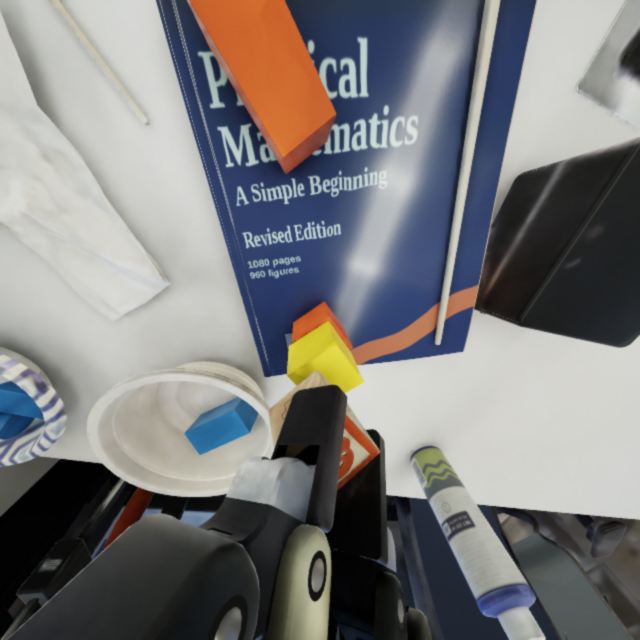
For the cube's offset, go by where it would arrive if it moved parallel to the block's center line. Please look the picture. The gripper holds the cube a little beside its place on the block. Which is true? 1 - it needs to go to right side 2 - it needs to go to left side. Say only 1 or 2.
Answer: 1
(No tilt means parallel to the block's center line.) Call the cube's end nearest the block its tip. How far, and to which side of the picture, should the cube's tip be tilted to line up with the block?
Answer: 14° to the right
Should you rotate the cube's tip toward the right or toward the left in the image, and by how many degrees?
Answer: Toward the right, 14°
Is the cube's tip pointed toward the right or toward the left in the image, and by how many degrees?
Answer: Toward the left, 14°
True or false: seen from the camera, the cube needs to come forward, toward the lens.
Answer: True
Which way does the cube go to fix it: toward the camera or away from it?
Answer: Toward the camera, 7 mm.
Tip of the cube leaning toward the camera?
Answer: No
